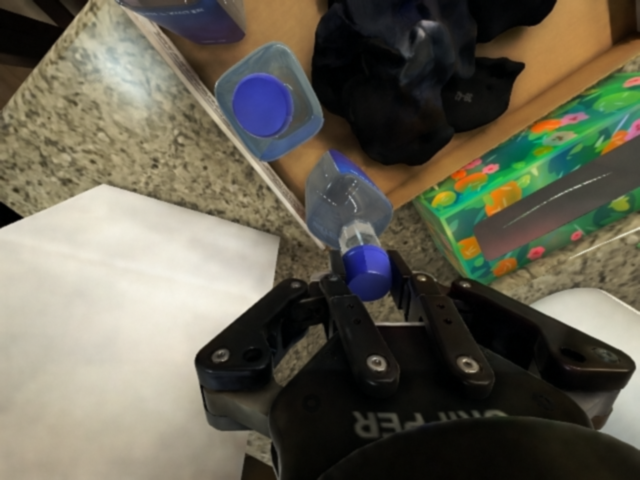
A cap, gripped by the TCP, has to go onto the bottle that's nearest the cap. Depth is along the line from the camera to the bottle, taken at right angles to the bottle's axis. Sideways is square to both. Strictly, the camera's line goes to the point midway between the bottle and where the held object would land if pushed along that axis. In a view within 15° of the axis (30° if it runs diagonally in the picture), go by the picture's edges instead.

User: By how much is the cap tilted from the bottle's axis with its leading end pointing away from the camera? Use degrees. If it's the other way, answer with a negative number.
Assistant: -8
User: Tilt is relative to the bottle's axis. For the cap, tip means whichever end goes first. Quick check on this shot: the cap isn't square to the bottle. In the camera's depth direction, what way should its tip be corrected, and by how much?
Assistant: Away from the camera, 8°
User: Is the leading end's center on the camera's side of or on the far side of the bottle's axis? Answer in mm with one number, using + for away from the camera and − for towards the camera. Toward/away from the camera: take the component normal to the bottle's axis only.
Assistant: 7.2
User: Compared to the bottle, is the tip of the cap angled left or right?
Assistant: Right.
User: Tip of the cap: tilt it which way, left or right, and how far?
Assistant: 5° to the left
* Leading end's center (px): (363,262)
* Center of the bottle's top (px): (361,247)
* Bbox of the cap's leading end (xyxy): [339, 243, 388, 279]
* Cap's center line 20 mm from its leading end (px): (368,286)
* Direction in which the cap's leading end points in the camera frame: [-0.01, -0.62, 0.79]
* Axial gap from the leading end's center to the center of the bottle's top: 6.5 mm
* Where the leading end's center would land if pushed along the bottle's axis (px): (361,257)
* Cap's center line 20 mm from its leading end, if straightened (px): (370,281)
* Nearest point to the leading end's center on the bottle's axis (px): (363,253)
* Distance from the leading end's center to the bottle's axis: 7.4 mm
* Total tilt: 10°
